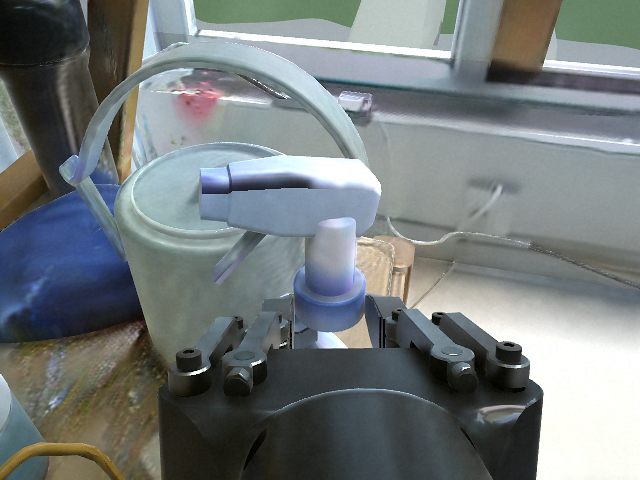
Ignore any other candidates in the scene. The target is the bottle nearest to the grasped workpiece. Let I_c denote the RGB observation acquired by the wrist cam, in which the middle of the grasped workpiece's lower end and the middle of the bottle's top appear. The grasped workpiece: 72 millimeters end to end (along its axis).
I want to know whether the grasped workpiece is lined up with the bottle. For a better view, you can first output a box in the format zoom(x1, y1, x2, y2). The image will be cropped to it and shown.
zoom(160, 140, 500, 480)
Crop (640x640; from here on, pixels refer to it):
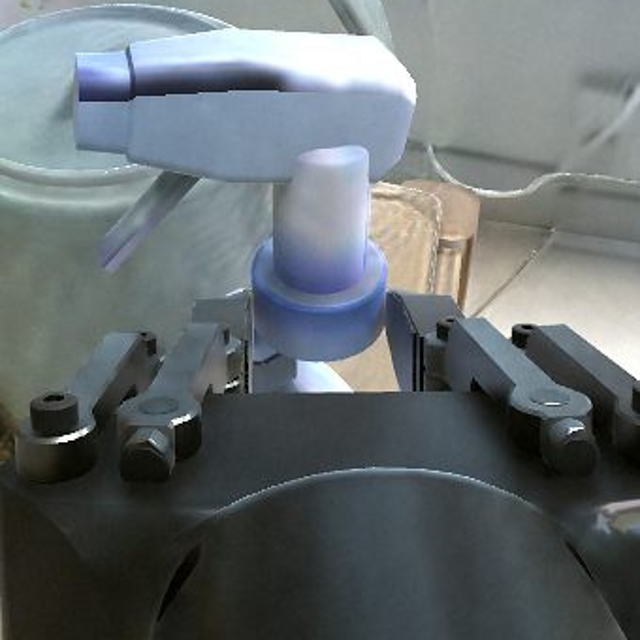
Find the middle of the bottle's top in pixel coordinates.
(250, 325)
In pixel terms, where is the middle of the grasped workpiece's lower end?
(318, 314)
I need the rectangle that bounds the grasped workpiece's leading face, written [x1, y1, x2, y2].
[252, 272, 384, 362]
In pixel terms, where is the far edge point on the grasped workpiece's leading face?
(316, 272)
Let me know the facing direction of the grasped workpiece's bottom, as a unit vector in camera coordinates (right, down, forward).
[-0.01, 0.82, 0.57]
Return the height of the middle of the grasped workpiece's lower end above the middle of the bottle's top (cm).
1.00
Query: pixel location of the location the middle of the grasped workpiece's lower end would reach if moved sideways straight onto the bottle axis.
(249, 298)
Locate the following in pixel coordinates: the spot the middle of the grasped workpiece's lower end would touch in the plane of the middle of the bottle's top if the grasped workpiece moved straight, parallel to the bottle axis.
(317, 341)
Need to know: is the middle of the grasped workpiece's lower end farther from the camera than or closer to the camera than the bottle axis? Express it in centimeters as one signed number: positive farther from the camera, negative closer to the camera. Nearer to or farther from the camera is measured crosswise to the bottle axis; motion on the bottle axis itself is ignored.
-0.54
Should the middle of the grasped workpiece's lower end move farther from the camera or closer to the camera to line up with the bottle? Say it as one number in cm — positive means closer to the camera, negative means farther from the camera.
-0.54
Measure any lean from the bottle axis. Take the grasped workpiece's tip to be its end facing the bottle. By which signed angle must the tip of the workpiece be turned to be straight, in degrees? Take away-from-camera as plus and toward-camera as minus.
+5°
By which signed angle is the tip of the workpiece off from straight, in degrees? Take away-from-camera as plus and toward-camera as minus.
-5°
